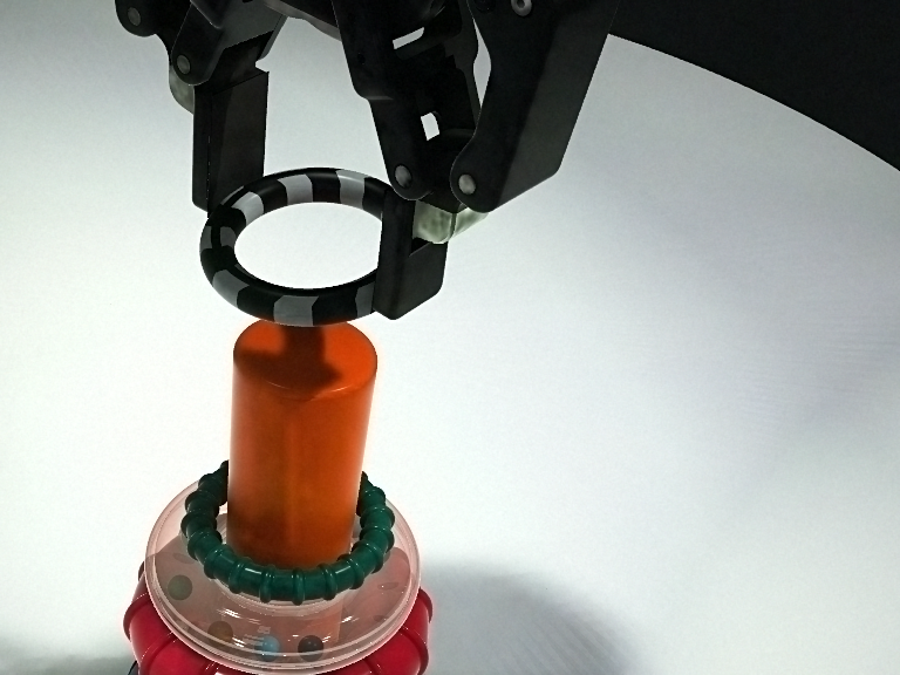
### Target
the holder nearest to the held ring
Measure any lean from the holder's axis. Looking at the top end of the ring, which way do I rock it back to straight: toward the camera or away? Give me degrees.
Away from the camera, 8°
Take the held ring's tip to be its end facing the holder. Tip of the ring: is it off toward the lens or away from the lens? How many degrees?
Away from the lens, 8°
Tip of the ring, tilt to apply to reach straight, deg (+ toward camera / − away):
8°
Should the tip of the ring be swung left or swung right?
It should be swung left.
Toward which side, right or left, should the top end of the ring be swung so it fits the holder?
right
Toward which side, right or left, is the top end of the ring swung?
left
